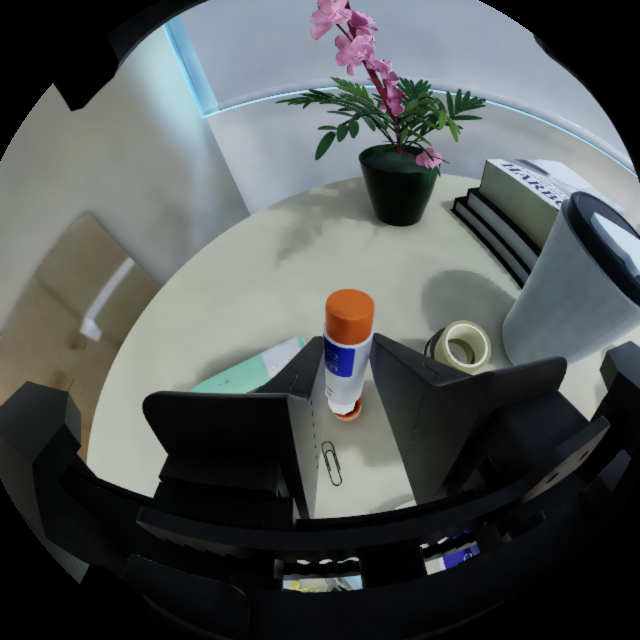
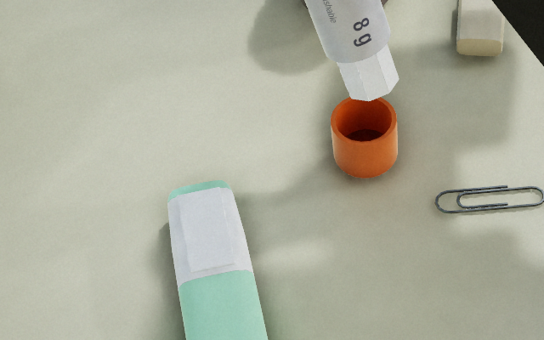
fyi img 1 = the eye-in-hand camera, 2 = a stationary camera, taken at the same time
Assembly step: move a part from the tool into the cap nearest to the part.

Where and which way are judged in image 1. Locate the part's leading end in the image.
(341, 402)
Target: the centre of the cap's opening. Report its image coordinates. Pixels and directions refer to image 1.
(345, 402)
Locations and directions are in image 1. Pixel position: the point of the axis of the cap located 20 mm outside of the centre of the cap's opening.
(343, 396)
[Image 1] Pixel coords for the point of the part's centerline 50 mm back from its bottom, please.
(346, 351)
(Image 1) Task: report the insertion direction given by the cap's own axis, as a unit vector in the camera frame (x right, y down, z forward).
[0.17, 0.50, 0.85]
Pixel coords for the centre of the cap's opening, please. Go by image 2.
(363, 119)
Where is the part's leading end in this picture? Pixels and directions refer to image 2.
(372, 83)
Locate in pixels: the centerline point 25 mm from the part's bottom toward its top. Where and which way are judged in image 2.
(349, 18)
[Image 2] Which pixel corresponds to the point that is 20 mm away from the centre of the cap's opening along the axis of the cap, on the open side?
(360, 78)
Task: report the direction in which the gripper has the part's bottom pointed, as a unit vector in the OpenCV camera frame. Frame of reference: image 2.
[0.33, 0.70, 0.63]
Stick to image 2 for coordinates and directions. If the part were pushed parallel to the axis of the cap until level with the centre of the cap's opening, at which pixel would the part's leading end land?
(374, 122)
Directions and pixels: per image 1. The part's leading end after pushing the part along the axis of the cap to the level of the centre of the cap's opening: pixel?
(344, 407)
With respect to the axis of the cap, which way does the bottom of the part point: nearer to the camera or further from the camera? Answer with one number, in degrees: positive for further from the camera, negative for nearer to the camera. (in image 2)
-11
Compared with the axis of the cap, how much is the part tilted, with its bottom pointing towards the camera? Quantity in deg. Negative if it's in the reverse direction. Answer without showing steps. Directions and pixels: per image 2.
11
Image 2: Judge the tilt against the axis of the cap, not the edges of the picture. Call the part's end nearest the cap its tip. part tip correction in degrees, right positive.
-13
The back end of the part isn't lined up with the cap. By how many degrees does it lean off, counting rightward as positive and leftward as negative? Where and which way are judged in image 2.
-13°
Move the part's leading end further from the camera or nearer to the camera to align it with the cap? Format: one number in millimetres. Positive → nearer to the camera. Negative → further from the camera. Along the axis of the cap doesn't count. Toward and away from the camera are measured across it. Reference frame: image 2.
-1.7
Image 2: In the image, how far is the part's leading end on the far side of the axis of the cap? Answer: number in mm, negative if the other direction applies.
-1.7
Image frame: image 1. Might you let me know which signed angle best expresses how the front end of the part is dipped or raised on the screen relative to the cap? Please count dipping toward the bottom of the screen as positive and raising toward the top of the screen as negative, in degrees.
+15°
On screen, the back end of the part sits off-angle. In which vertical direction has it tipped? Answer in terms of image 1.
Up
